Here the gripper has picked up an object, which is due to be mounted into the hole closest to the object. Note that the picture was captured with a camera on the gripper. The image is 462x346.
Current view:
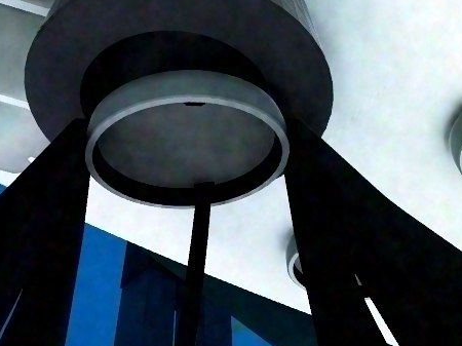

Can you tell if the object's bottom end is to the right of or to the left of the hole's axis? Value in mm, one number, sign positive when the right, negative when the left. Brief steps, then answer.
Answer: Leading end at (185, 126), hole at (174, 107)
Gap along the axis ≈ 6.1 mm
Pushed straight in, it lands at (186, 108)
Its miss has a component of 12.0 px to the right
Scale that way ≈ 3.83 px/mm
Offset = 12.0 / 3.83 = 3.1 mm
So: 3.1
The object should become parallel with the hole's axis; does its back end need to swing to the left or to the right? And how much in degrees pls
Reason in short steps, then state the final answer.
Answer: Leading end at (185, 126)
30 mm back along its center line: (192, 262)
If it were straight, that would be at (178, 252)
The difference has a component of 15.5 px to the right
At about 5.23 px/mm, that's 15.5 / 5.23 = 3.0 mm
Its back end leans asin(3.0 / 30) = 6° that way, so its leading end points to the left
So: 6° left
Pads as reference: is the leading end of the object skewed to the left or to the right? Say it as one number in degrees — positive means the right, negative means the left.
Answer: -2
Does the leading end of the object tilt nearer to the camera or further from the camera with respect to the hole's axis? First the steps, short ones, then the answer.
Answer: If it were straight, the object would be seen about 49° from end-on
It's seen about 56° from end-on
Its back end leans 56 - 49 = 7° further from the camera, so its leading end points nearer to the camera
So: nearer
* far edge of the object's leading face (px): (180, 175)
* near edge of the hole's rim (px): (178, 30)
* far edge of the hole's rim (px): (170, 168)
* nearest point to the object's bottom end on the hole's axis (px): (172, 125)
